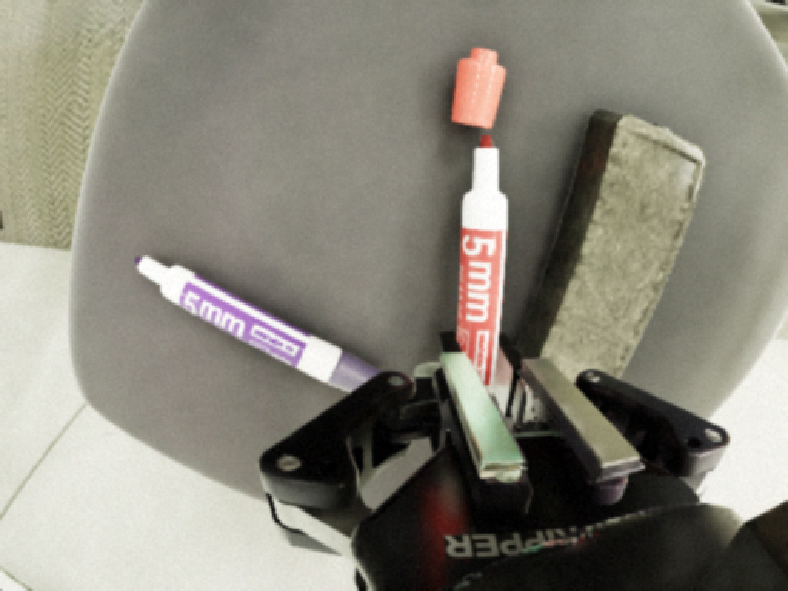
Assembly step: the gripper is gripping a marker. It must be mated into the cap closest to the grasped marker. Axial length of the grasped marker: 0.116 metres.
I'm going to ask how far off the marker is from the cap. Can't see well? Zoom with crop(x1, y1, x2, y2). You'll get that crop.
crop(420, 80, 580, 240)
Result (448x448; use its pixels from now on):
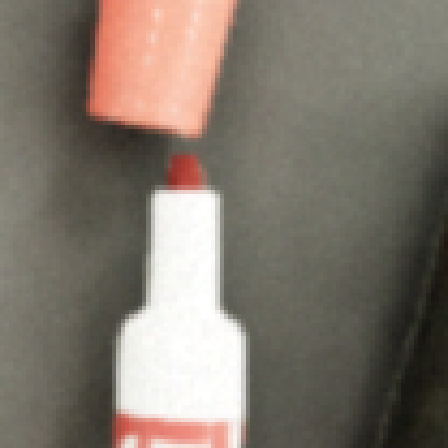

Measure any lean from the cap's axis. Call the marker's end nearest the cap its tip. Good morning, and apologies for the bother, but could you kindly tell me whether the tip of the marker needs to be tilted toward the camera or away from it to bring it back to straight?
Toward

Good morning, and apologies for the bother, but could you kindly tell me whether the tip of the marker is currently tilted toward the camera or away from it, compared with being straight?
Away

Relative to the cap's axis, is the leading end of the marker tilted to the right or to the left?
left

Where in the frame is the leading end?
(185, 154)

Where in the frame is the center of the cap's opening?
(144, 125)

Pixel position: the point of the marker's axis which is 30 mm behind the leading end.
(181, 374)

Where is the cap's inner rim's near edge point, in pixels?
(143, 124)

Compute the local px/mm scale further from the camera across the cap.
0.2

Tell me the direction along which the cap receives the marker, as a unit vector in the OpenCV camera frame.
[0.15, -0.89, -0.44]

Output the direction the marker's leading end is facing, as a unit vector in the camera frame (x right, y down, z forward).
[-0.01, -0.95, -0.31]

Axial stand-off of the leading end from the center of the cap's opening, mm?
2.7 mm

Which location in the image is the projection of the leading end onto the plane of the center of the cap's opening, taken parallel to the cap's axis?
(189, 134)
